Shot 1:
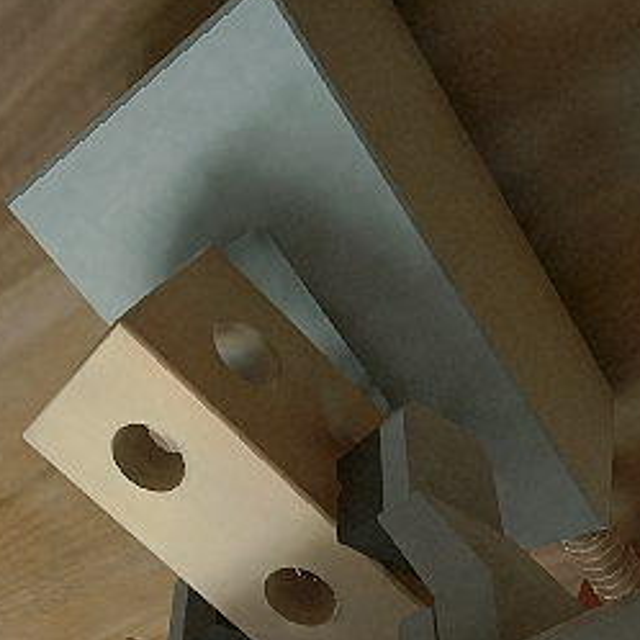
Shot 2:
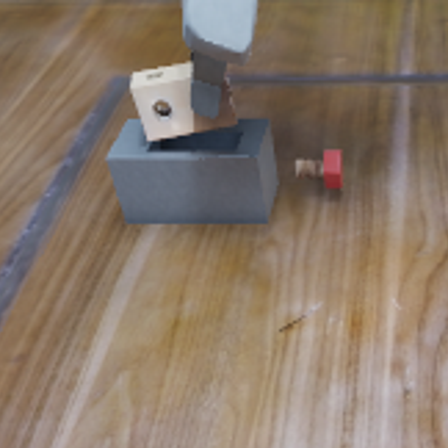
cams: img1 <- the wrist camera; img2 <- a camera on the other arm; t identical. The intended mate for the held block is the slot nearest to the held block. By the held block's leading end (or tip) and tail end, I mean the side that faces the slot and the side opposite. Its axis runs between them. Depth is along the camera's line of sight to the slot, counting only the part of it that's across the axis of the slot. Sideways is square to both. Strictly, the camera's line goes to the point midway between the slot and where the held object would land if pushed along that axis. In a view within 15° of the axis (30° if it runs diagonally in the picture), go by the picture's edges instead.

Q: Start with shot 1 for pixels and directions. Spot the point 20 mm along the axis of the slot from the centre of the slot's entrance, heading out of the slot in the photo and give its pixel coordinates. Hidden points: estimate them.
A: (264, 475)
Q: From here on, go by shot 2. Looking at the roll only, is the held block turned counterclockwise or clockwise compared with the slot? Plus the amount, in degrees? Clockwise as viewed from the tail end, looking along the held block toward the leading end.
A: Counterclockwise, 13 degrees
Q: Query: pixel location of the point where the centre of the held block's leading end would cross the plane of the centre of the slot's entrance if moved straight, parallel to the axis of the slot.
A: (195, 139)
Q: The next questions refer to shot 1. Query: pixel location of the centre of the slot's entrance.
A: (301, 406)
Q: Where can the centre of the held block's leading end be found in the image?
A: (293, 425)
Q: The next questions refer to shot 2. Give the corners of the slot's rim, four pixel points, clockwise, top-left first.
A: (156, 131), (243, 131), (236, 150), (147, 151)
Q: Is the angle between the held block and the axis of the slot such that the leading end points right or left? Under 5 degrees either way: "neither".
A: neither
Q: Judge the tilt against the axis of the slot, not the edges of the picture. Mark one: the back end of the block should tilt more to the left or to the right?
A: right
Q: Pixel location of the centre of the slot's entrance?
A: (195, 141)
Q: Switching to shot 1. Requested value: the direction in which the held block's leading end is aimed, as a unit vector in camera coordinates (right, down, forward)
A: [0.31, -0.56, 0.77]
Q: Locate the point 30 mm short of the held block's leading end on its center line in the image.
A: (226, 529)
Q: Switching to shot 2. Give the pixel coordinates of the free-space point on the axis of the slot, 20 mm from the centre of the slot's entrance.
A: (188, 106)
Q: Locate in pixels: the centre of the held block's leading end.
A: (192, 126)
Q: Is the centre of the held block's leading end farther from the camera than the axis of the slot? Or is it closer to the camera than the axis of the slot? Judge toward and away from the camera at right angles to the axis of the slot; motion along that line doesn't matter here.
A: Farther
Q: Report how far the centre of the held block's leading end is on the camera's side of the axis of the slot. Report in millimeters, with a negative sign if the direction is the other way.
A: -2.2
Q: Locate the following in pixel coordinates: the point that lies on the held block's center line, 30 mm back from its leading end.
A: (177, 71)
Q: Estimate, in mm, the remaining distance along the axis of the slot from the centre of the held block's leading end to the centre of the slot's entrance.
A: 8.2 mm
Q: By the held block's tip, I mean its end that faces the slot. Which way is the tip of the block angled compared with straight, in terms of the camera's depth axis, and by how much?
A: Toward the camera, 4°
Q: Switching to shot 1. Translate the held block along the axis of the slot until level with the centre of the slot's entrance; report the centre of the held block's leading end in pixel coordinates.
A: (307, 398)
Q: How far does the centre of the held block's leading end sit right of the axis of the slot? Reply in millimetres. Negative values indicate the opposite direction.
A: 0.3
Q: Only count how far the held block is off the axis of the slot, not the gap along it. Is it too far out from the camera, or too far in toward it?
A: Too far in toward the camera, 2.2 mm.
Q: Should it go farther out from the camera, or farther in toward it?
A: Farther out from the camera, 2.2 mm.
